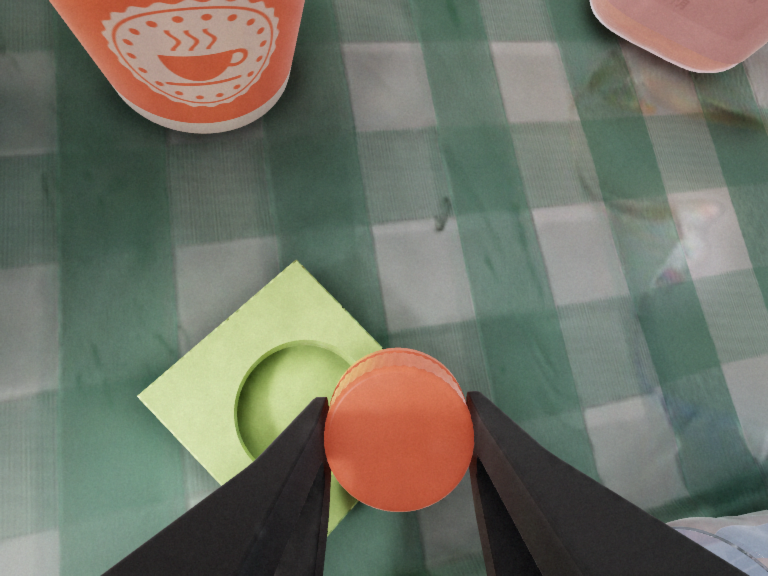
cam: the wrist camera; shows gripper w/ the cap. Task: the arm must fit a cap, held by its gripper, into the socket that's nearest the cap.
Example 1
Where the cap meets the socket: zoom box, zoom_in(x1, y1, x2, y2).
zoom_in(170, 156, 590, 576)
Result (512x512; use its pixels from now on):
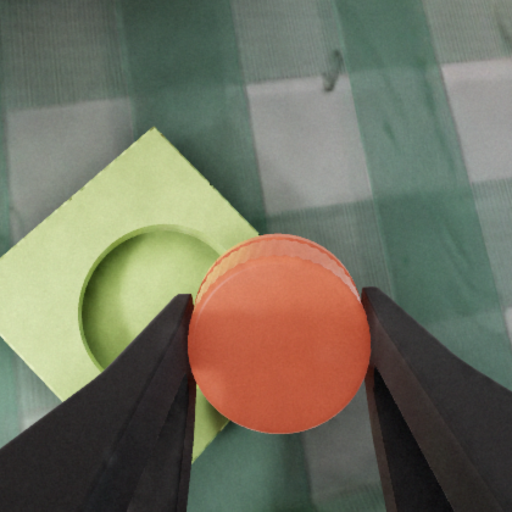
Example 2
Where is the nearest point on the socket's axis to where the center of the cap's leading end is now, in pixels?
[167, 306]
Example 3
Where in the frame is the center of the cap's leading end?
[277, 315]
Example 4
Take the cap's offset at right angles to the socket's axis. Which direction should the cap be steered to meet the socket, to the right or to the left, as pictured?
It should be steered to the left.
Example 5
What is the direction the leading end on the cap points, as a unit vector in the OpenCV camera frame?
[0.01, -0.08, 1.00]
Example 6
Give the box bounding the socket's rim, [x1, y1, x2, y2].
[77, 224, 248, 397]
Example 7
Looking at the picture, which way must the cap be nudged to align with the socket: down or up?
Up
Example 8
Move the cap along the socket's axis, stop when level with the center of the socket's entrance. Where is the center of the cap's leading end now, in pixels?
[268, 316]
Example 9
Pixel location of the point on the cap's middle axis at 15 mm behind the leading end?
[279, 344]
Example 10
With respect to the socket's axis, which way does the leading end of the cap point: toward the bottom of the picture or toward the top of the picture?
up
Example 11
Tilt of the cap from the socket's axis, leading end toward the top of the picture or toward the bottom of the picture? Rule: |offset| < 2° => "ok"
up
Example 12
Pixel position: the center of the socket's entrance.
[165, 307]
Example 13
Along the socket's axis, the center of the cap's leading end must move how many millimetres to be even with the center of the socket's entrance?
Unclear when looking along the axis: about 0 to 11 mm. A look from the side would settle it.
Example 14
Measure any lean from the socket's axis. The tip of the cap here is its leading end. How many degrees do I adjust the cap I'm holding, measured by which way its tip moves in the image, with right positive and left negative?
-12°
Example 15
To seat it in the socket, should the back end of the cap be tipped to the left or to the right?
right
